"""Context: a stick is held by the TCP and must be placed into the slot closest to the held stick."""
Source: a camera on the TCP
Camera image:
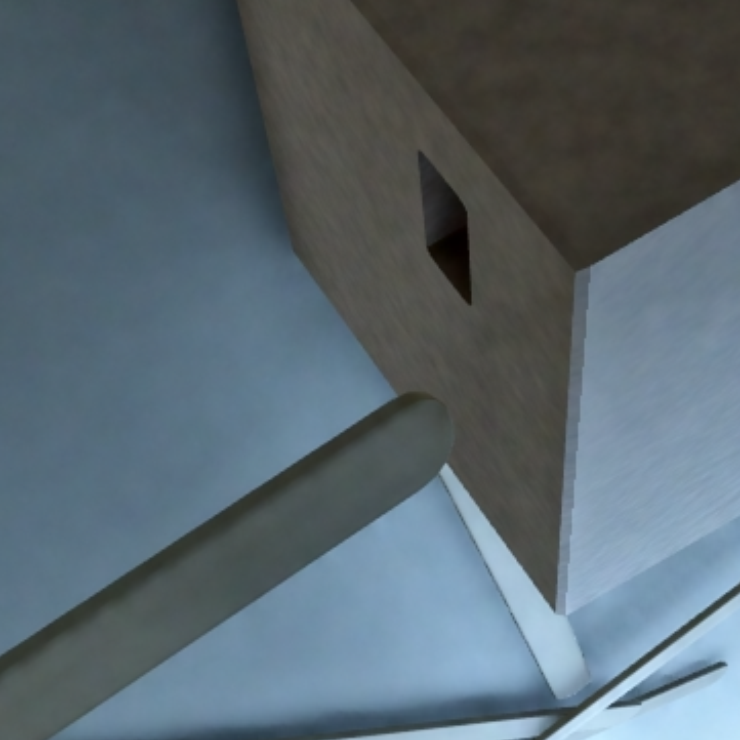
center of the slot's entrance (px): (445, 231)
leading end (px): (448, 417)
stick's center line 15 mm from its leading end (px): (238, 557)
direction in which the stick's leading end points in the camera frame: [0.82, -0.54, 0.18]
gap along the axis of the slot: 3.2 mm
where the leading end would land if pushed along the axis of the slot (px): (496, 389)
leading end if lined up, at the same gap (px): (393, 261)

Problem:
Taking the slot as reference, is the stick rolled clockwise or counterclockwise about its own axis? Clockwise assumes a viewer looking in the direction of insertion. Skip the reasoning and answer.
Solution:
counterclockwise

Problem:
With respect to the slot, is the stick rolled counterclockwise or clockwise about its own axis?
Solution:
counterclockwise

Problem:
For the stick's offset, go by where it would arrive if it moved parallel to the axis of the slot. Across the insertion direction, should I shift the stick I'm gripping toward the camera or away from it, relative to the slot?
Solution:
I should shift it toward the camera.

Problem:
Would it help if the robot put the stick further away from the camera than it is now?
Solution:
No

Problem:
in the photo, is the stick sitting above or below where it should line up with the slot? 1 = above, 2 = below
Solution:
2

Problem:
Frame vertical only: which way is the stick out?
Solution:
Toward the bottom

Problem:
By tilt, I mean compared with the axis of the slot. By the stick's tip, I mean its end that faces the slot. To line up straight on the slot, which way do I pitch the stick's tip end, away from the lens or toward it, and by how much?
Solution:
Toward the lens, 11°
